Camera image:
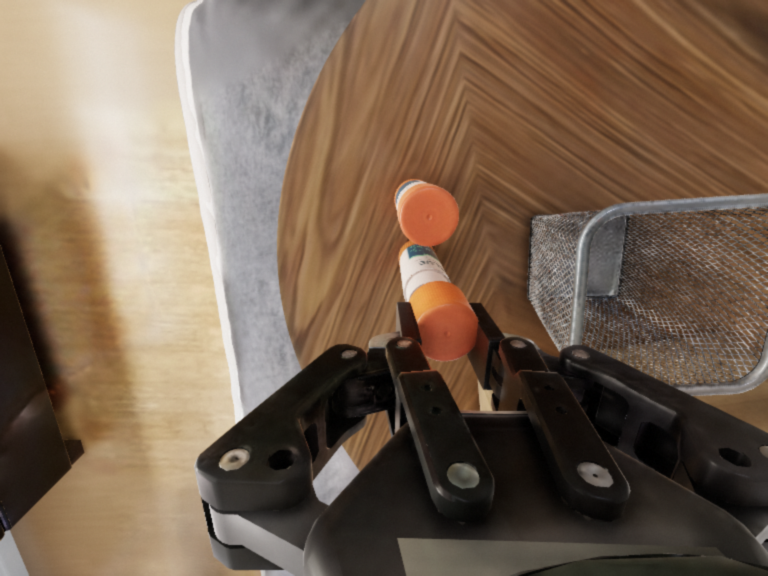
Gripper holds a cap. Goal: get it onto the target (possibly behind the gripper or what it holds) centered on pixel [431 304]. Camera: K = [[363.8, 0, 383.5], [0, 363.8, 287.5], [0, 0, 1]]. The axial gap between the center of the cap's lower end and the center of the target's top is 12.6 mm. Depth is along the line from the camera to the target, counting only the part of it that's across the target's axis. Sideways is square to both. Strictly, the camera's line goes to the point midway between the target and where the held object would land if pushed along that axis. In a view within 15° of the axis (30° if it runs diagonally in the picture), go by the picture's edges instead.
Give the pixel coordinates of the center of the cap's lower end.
x=436, y=308

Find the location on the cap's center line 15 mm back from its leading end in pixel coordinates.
x=442, y=323

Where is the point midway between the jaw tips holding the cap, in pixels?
x=437, y=322

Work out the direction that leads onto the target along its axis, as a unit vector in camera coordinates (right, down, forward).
[0.01, -0.32, 0.95]

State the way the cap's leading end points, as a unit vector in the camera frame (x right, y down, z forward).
[-0.03, -0.37, 0.93]

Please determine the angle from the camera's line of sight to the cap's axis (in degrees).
27.0

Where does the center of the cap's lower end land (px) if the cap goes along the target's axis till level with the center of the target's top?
x=433, y=299

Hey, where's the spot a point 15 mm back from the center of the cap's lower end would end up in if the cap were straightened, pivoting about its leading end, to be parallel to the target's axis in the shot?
x=441, y=321

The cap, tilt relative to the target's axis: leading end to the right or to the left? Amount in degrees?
1.0° left

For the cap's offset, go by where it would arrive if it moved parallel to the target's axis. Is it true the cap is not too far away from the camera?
Yes

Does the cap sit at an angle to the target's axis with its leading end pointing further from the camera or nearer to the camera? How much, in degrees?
4.0° nearer
